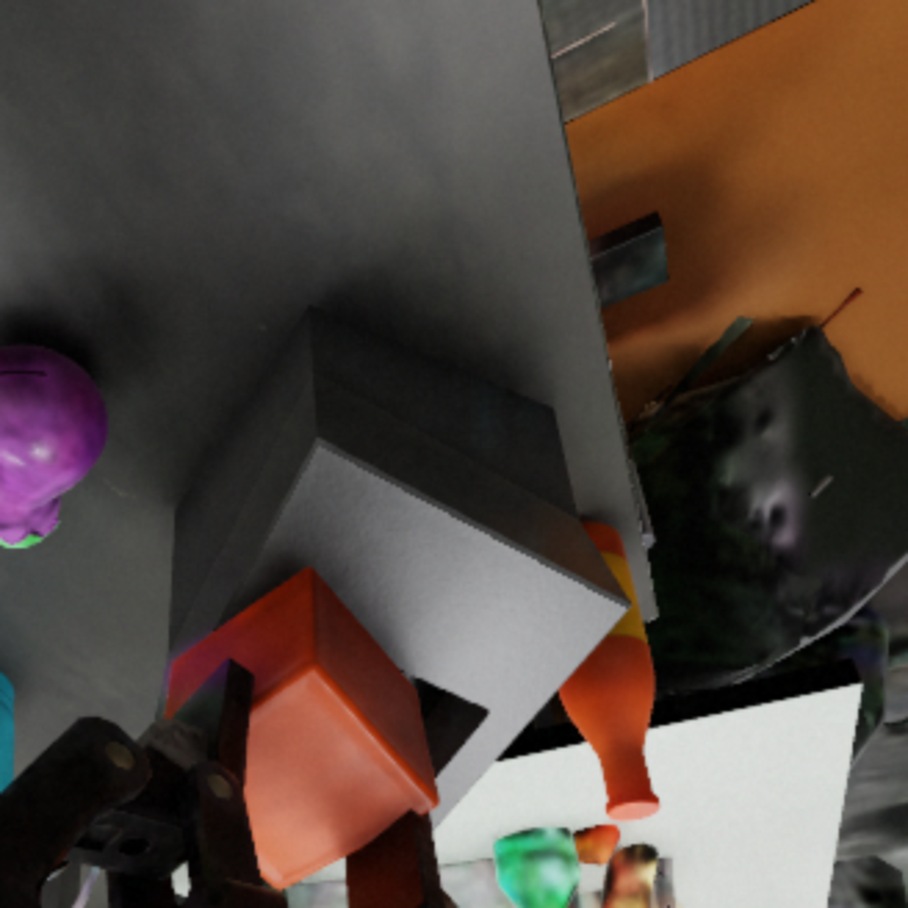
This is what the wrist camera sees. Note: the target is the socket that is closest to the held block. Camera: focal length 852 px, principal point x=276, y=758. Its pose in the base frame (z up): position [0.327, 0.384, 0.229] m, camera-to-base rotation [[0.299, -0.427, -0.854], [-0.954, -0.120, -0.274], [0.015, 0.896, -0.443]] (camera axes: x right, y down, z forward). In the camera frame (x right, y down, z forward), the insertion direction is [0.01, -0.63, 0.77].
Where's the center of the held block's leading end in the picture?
x=294, y=676
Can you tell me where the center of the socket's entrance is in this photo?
x=370, y=739
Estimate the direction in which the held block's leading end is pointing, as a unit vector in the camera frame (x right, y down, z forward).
[0.02, -0.63, 0.78]
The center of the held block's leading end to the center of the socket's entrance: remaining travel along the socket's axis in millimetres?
0.7 mm
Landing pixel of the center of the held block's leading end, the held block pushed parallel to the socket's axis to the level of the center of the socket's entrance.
x=294, y=674
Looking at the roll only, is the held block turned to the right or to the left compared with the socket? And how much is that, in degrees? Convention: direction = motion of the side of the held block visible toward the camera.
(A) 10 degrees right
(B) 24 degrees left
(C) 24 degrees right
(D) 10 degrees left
C
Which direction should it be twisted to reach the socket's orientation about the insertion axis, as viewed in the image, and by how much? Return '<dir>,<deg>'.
counterclockwise,24
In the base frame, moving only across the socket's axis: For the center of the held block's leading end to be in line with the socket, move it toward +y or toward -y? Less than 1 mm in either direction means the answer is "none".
-y
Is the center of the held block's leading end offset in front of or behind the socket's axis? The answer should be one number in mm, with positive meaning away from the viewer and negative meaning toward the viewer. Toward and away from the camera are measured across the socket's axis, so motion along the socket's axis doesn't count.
-23.2
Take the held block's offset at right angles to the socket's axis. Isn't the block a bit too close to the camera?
Yes
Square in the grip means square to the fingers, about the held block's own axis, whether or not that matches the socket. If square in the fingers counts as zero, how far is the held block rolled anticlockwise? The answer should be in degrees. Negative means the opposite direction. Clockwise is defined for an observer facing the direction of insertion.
-12
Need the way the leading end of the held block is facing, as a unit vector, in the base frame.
[-0.39, -0.16, -0.91]
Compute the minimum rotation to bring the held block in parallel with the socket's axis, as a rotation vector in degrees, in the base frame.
[1, 0, 0]
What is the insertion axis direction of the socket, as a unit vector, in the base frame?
[-0.39, -0.15, -0.91]
